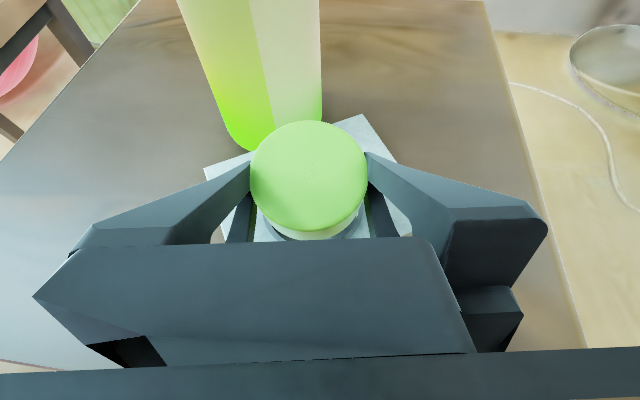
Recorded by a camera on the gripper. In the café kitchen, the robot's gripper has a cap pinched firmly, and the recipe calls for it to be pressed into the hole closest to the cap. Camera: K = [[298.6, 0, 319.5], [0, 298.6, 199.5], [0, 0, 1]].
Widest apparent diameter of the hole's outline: 91 px
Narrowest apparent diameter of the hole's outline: 80 px
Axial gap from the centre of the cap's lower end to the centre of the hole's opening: 22.4 mm
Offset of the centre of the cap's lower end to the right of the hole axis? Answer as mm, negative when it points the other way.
-0.5
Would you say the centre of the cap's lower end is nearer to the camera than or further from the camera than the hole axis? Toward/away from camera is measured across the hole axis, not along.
Nearer
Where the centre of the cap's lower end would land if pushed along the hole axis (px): [312, 212]
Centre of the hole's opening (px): [312, 204]
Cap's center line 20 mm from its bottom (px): [308, 173]
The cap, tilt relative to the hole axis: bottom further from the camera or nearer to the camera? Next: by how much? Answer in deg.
Further, 11°
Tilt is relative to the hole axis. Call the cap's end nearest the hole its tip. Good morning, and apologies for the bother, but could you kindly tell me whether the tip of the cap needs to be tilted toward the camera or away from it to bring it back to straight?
Toward
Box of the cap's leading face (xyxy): [259, 144, 362, 241]
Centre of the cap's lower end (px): [310, 190]
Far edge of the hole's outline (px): [309, 167]
